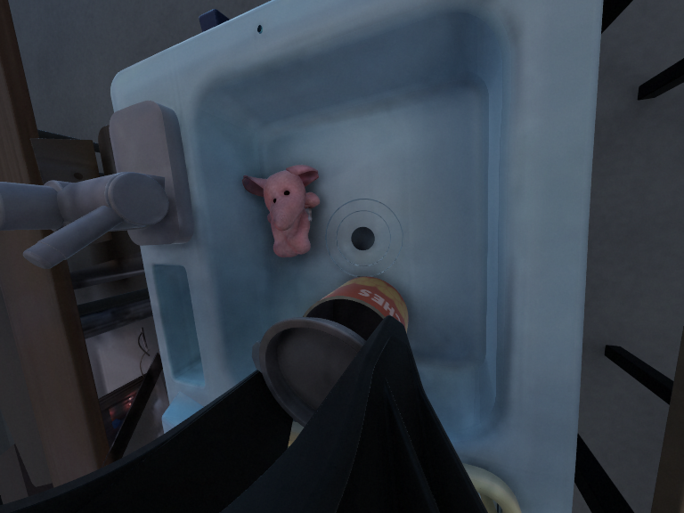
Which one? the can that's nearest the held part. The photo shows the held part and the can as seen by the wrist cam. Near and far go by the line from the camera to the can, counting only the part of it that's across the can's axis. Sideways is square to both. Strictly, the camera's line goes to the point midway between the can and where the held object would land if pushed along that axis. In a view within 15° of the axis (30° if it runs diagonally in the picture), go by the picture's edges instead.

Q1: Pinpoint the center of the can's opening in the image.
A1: (345, 349)
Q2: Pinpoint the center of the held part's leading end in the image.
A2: (329, 372)
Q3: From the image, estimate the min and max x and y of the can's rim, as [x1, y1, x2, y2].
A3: [299, 299, 399, 398]
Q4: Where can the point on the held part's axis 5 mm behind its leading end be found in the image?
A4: (323, 380)
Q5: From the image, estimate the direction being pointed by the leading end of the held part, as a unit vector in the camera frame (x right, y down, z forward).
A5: [0.40, -0.32, 0.86]
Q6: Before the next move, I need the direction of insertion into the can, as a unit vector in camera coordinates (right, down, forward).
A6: [0.33, -0.14, 0.93]
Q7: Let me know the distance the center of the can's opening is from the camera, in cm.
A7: 14.3 cm
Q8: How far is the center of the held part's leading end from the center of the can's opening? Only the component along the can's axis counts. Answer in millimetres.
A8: 26 mm
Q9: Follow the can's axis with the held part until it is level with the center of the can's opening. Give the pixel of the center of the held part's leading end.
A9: (346, 344)
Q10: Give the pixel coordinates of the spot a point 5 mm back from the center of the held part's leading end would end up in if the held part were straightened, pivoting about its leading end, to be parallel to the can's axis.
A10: (324, 379)
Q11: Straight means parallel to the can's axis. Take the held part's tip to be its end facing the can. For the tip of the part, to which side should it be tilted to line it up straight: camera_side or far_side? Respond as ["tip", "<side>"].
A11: ["tip", "far_side"]
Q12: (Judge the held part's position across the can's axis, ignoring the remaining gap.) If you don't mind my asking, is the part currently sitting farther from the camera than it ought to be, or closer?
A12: closer
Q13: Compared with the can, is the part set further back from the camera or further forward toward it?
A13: Further forward
